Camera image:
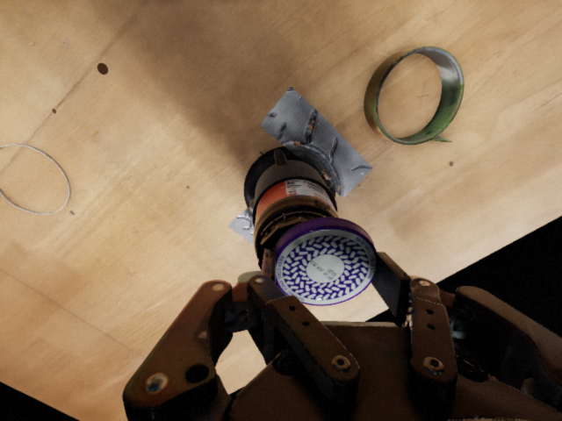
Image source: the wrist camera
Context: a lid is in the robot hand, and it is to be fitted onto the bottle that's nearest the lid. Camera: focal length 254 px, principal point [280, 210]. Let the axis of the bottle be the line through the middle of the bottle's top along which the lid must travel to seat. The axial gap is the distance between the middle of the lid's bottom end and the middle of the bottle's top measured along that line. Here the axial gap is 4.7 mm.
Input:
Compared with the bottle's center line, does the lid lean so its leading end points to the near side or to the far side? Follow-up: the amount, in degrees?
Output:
Near side, 5°
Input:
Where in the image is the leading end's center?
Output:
[323, 260]
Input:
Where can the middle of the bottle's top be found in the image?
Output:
[302, 261]
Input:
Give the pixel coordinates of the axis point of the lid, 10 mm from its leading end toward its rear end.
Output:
[325, 270]
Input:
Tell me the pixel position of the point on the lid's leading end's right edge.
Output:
[374, 250]
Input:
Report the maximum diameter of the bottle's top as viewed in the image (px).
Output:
89 px
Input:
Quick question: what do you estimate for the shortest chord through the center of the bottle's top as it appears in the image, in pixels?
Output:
73 px
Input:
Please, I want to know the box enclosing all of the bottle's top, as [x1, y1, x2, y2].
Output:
[258, 222, 346, 295]
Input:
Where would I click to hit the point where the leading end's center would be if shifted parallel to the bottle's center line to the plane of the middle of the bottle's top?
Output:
[321, 256]
